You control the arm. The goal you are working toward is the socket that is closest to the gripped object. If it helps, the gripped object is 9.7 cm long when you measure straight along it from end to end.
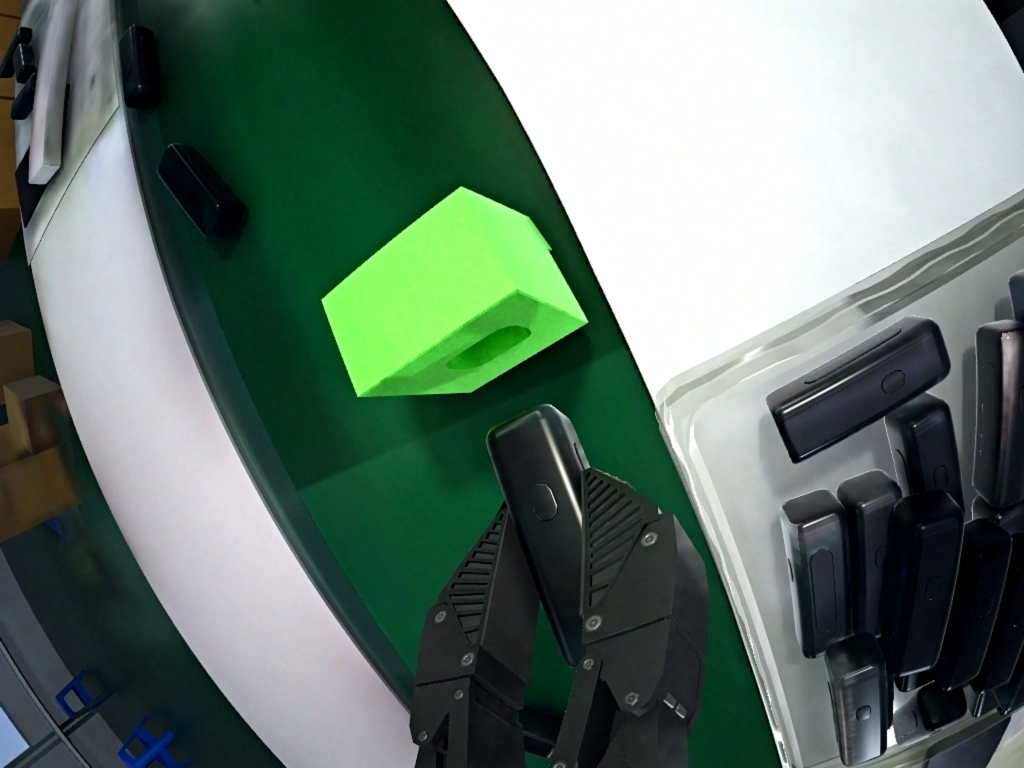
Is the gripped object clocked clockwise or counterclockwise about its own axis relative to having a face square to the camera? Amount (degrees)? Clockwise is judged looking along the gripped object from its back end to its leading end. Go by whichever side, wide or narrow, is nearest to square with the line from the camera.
counterclockwise, 15°
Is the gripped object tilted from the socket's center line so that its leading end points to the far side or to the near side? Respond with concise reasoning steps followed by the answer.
If it were straight, the gripped object would be seen about 84° from end-on
It's seen about 70° from end-on
Its back end leans 84 - 70 = 14° to the near side, so its leading end points to the far side
So: far side
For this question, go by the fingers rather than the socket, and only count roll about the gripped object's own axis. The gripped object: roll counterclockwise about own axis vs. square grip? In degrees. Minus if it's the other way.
-7
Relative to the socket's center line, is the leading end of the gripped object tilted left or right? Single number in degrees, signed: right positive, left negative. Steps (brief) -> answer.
Leading end at (526, 421)
50 mm back along its center line: (569, 537)
If it were straight, that would be at (580, 531)
The difference has a component of 11.6 px left
At about 2.56 px/mm, that's 11.6 / 2.56 = 4.5 mm
Its back end leans asin(4.5 / 50) = 5° that way, so its leading end points right
So: 5
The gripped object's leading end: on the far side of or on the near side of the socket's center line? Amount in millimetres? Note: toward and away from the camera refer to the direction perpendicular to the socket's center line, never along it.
far side, 0.2 mm
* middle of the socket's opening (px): (490, 348)
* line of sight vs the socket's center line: 75°
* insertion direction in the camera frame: [-0.44, -0.88, 0.18]
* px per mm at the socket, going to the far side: 0.6
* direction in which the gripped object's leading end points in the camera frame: [-0.32, -0.85, 0.42]
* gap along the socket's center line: 34.2 mm
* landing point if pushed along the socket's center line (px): (490, 348)
